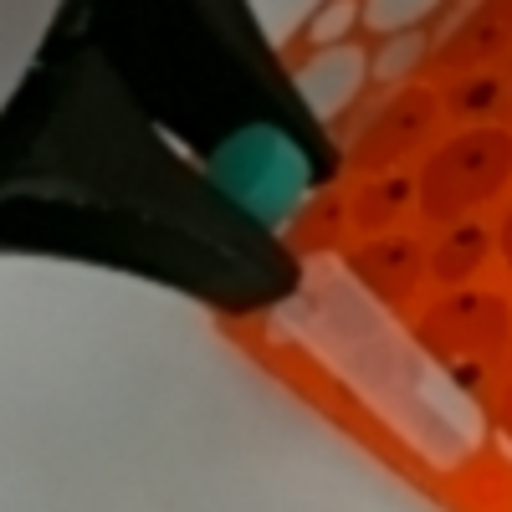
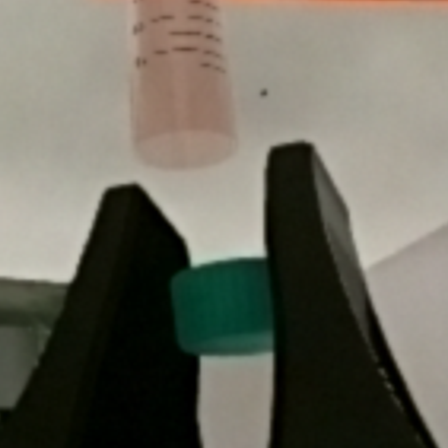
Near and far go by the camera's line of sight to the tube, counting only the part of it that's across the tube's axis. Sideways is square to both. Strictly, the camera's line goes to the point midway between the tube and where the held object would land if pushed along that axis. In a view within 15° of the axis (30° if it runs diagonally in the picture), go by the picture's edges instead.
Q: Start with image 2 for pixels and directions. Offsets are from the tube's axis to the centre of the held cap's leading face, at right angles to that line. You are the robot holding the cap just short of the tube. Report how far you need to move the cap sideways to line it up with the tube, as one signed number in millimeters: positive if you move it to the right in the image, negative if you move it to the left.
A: -7 mm
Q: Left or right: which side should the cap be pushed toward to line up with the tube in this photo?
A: left
